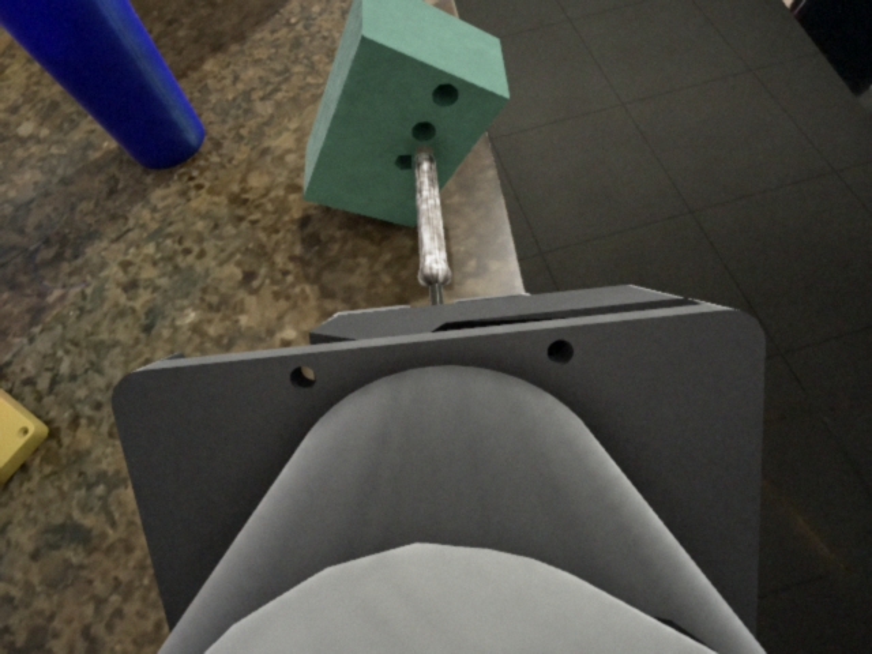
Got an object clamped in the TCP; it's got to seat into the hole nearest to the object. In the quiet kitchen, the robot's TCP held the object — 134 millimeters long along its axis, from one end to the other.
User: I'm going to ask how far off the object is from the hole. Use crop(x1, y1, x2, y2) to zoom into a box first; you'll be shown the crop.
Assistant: crop(320, 90, 460, 230)
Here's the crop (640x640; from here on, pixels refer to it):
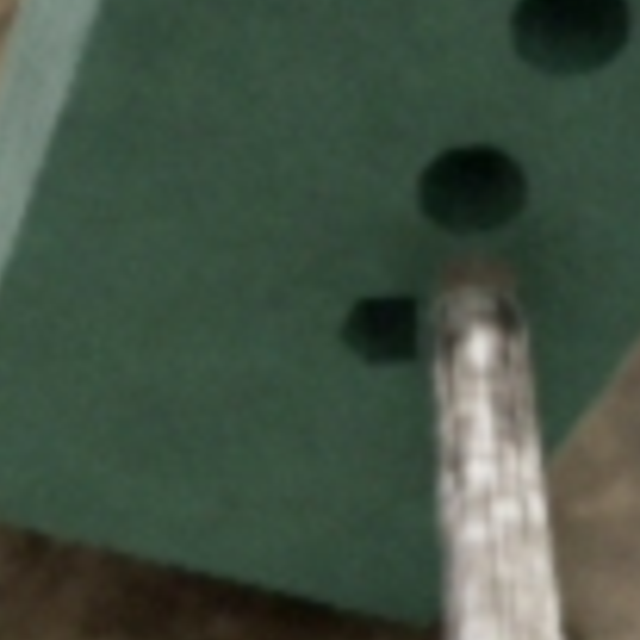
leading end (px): (471, 274)
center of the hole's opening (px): (472, 190)
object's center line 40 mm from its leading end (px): (499, 593)
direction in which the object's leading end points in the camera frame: [-0.08, -0.91, 0.40]
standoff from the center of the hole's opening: 4.3 mm
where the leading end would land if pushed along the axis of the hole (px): (468, 243)
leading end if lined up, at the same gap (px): (474, 222)
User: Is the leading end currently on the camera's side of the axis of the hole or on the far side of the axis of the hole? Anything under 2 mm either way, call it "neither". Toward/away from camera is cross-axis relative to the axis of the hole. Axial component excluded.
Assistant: far side
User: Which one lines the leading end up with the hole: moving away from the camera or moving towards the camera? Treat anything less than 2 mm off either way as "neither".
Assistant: towards
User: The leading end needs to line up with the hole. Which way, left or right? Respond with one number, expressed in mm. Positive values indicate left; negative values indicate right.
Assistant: -0.7
